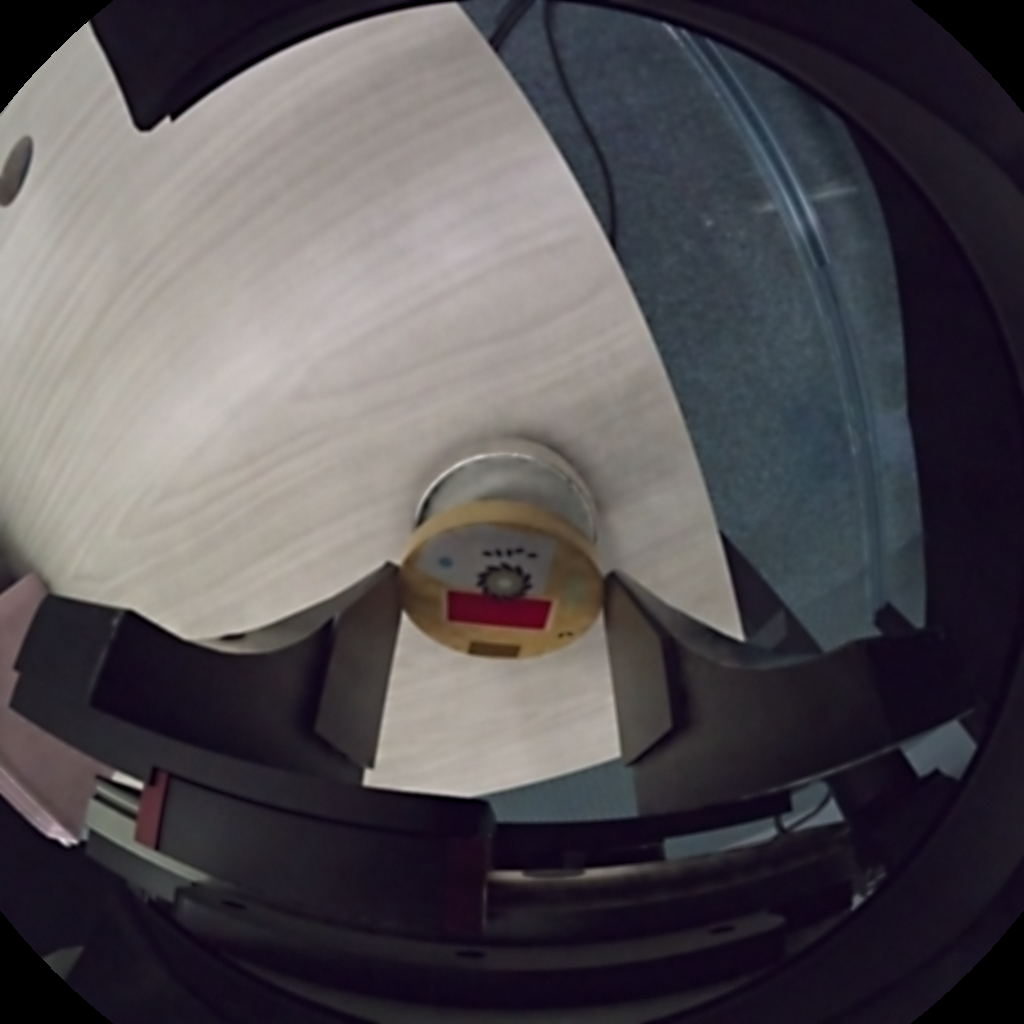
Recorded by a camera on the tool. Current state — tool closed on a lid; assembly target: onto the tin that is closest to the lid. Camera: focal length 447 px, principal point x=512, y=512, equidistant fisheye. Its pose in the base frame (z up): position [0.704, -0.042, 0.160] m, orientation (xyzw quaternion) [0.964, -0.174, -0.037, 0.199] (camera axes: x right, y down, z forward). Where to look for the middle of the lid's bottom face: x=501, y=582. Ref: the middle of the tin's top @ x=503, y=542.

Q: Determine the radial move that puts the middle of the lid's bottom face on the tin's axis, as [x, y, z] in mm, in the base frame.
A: [4.2, 8.9, 0.0]
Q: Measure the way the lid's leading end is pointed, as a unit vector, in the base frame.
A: [0.11, 0.22, -0.97]
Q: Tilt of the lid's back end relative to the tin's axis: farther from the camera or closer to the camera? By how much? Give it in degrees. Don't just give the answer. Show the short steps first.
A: If it were straight, the lid would be seen about 32° from end-on
It's seen about 47° from end-on
Its back end leans 47 - 32 = 15° farther from the camera, so its leading end points closer to the camera
Final answer: 15 degrees farther
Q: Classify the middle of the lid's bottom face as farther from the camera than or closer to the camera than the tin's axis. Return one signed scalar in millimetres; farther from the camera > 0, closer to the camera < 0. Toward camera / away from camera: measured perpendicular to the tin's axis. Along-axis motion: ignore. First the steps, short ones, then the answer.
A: Leading end at x=501, y=582, tin at x=503, y=542
Gap along the axis ≈ 10.9 mm
Pushed straight on, it lands at x=501, y=566
Its miss has a component of 23.9 px farther from the camera
Scale that way ≈ 2.43 px/mm
Offset = 23.9 / 2.43 = 9.8 mm
Final answer: 9.8
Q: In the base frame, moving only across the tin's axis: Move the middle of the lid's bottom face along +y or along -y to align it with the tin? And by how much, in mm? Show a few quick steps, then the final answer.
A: Move right ≈ 0.3 mm, along [0.92, -0.39, 0.00]
Move farther from the camera ≈ -9.8 mm, along [-0.39, -0.92, 0.00]
y: 0.3 × -0.39 + -9.8 × -0.92 = 8.9 mm
Final answer: 8.9 mm +y
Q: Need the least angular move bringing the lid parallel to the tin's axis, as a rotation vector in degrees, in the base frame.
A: [-13, 7, 0]
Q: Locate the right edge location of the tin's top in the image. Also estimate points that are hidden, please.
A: x=596, y=545
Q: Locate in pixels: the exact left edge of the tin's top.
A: x=410, y=537
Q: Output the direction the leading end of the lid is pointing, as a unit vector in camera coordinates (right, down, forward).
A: [0.03, -0.61, 0.79]
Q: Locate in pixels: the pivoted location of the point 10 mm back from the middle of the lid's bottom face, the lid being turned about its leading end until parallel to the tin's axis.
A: x=500, y=598
